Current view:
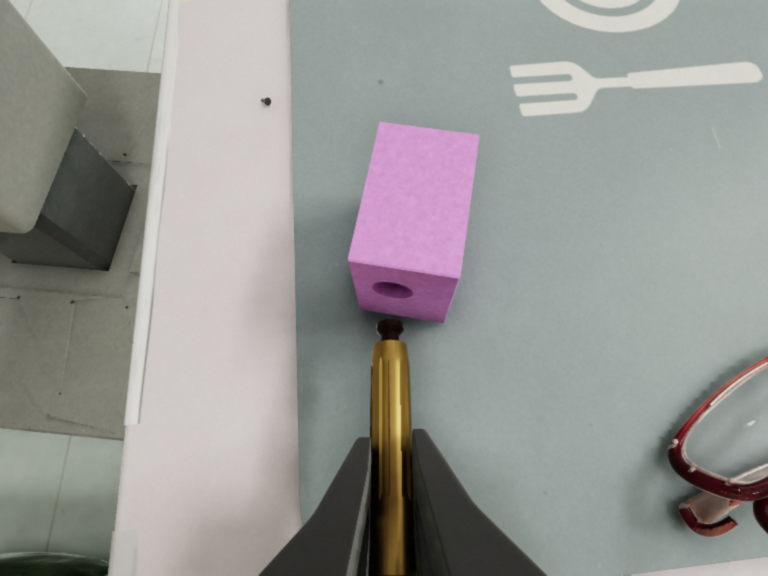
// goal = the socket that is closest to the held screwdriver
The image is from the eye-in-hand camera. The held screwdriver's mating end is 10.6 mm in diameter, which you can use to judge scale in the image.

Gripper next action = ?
Tilt the held screwdriver's tail end 9.9° left and 11.7° to the far side, pivoting on its leading end. Shift the held screwdriver 1.1 mm left and 4.8 mm to the far side. Then push it straight in.

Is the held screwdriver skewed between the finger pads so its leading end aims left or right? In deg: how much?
0.1° left
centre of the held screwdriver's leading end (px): [389, 324]
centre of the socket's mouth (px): [392, 290]
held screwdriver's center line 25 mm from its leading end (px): [390, 411]
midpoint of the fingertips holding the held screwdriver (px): [391, 453]
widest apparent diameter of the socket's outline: 42 px
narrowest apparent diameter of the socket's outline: 14 px
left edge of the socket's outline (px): [371, 286]
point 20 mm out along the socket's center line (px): [380, 353]
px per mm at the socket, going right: 3.3
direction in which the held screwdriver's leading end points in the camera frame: [0.00, -0.85, 0.52]
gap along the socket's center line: 12.2 mm
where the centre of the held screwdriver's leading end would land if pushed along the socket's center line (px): [397, 285]
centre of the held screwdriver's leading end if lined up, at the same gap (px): [385, 328]
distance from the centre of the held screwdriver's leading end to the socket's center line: 4.9 mm
